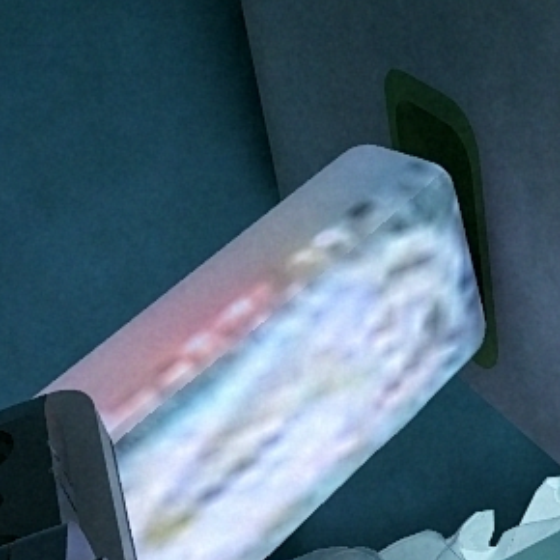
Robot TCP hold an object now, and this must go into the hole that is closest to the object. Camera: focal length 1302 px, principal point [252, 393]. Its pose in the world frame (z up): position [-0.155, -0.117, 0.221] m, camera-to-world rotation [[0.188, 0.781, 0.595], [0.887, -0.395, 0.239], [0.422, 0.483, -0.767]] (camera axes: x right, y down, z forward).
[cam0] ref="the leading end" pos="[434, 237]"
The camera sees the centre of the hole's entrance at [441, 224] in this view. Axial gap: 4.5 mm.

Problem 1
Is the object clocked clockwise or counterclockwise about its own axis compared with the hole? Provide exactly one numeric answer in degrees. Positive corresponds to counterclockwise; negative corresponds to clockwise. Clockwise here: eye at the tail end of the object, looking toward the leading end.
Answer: -1
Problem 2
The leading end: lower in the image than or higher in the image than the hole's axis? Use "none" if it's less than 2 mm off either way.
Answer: none
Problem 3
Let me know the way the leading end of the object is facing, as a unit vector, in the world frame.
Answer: [-0.13, 0.95, -0.28]
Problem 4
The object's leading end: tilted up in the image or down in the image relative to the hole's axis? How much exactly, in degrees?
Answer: 15° up
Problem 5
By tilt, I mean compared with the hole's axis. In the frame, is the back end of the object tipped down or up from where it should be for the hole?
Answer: down
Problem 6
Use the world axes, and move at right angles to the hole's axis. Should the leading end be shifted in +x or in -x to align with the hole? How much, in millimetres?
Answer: 2.2 mm +x
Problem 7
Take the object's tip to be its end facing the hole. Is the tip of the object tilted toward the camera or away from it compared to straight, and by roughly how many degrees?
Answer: Away from the camera, 10°
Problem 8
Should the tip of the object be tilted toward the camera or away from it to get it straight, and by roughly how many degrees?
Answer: Toward the camera, 10°
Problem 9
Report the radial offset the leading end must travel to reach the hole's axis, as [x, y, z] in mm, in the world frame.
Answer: [2.2, 0.0, -5.7]
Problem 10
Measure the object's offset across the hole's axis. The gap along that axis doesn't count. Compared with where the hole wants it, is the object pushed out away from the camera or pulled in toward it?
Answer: Pulled in
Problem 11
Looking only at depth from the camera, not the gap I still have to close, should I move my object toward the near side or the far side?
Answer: Toward the far side.
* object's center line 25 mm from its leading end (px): [320, 337]
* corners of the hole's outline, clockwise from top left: [391, 90], [468, 136], [490, 353], [419, 296]
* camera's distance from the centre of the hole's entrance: 20.4 cm
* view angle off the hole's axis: 66°
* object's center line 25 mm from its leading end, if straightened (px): [286, 300]
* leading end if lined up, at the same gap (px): [416, 234]
